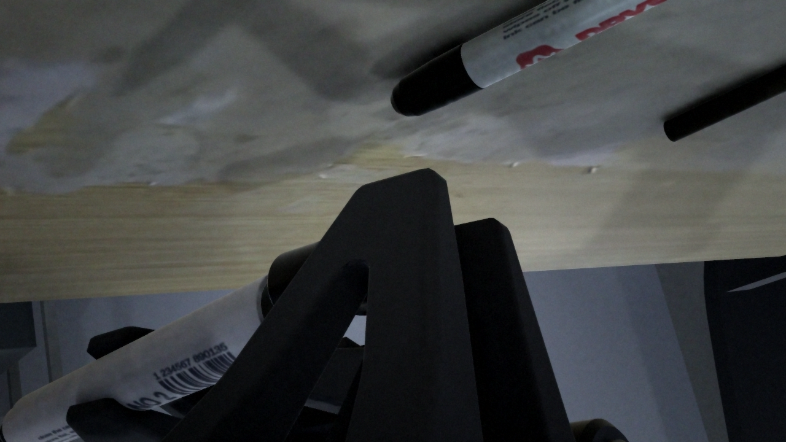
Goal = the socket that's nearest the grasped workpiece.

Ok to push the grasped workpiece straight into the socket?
No. Tilt the grasped workpiece's rear end 6° up in the image, pivoting on its leading end. Shift the grasped workpiece 3.0 mm down in the image and 3.3 mm away from the camera. Then slide it straight in.
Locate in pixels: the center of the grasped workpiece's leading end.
(293, 288)
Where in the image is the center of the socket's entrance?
(291, 309)
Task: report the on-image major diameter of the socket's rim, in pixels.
73 px
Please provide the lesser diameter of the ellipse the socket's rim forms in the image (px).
54 px
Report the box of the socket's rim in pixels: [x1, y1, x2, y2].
[261, 275, 319, 343]
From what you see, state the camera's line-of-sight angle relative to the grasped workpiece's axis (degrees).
43°
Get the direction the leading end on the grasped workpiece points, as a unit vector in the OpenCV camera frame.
[-0.73, 0.23, 0.64]
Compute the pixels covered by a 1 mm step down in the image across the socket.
6.0
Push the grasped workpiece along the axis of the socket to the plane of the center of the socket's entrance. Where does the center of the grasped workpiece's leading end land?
(269, 299)
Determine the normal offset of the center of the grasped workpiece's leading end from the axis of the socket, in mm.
4.5 mm
